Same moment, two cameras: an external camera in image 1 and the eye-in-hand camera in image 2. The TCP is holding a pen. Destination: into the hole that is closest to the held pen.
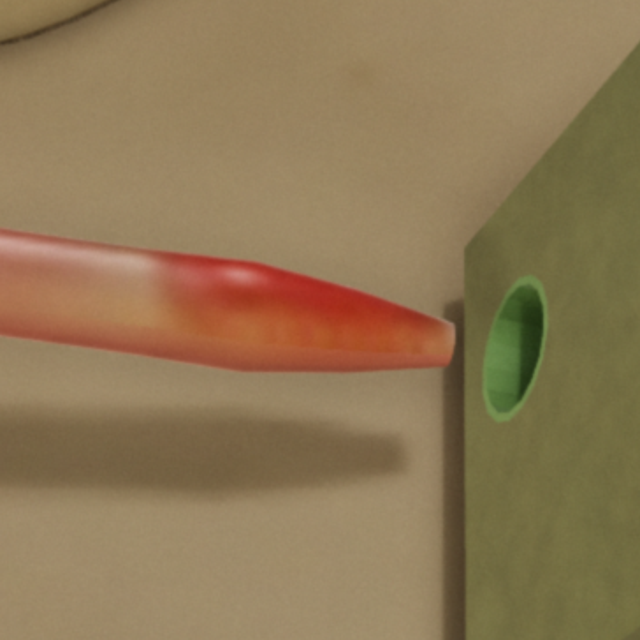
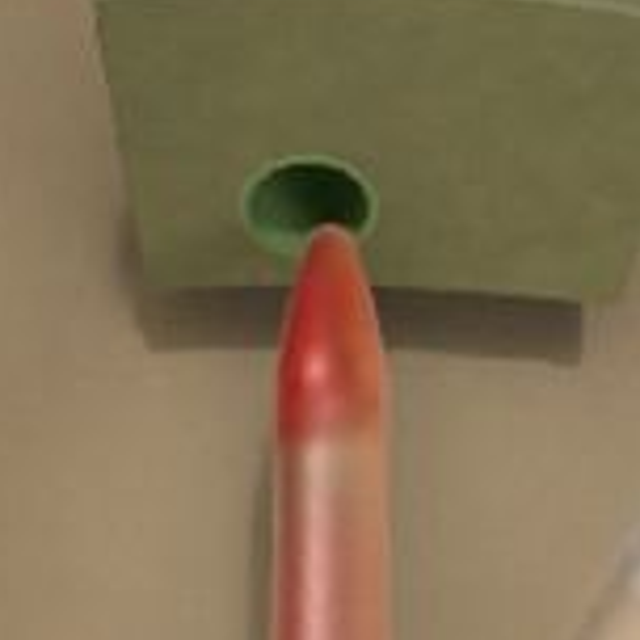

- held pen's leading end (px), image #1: (449, 345)
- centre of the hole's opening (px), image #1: (514, 348)
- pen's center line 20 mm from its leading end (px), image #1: (246, 316)
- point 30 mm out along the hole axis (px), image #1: (228, 284)
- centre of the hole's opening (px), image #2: (308, 208)
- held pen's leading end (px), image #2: (330, 238)
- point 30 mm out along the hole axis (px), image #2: (304, 394)
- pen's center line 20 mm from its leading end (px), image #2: (331, 385)
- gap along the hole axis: 8.0 mm
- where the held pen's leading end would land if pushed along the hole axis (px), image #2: (330, 196)
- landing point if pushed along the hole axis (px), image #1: (522, 361)
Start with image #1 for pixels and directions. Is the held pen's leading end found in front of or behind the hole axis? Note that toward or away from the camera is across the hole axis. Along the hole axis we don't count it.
in front
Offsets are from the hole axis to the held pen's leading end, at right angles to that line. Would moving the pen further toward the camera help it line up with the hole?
No
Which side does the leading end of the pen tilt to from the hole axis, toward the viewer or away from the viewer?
toward
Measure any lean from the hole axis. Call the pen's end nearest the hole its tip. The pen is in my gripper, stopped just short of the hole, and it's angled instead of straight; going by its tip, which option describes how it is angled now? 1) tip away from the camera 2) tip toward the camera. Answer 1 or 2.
2
